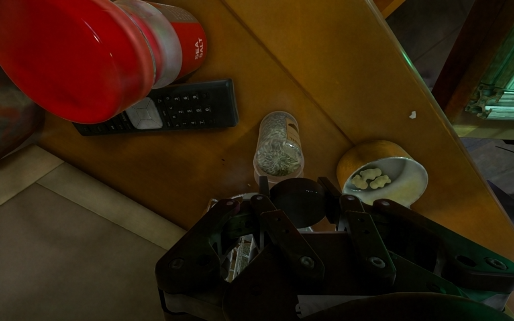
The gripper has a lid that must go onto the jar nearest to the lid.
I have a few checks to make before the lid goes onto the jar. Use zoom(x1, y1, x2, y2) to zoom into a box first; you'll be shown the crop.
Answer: zoom(240, 130, 370, 260)
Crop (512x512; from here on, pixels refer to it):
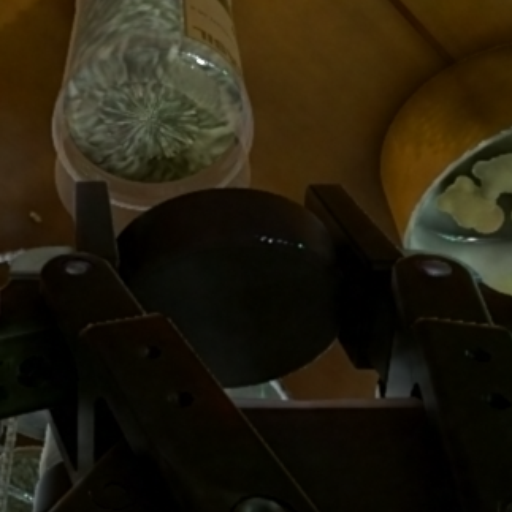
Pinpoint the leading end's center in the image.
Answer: (217, 269)
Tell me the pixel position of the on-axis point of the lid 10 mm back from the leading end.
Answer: (225, 310)
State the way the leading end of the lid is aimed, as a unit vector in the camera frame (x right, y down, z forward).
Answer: [0.01, -0.61, 0.79]
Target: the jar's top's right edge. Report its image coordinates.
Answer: (253, 133)
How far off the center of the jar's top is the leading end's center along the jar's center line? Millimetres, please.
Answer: 27.5 mm
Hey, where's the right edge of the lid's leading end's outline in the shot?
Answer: (333, 260)
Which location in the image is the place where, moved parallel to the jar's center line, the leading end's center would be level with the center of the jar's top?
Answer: (209, 182)
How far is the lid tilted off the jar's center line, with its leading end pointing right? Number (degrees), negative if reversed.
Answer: -4
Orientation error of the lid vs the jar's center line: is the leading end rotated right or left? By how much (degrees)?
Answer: left, 4°
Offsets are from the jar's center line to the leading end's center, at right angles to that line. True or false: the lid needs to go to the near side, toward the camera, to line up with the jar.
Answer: True
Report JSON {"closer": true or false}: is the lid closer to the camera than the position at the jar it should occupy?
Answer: {"closer": false}
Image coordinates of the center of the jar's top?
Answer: (151, 138)
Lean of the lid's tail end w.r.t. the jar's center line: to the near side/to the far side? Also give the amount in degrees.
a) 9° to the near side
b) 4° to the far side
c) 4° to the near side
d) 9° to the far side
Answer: b
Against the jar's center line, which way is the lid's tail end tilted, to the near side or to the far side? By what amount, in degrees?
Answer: far side, 4°
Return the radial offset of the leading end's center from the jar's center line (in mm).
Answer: 18.0 mm
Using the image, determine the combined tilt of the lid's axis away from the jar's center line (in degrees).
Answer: 6°
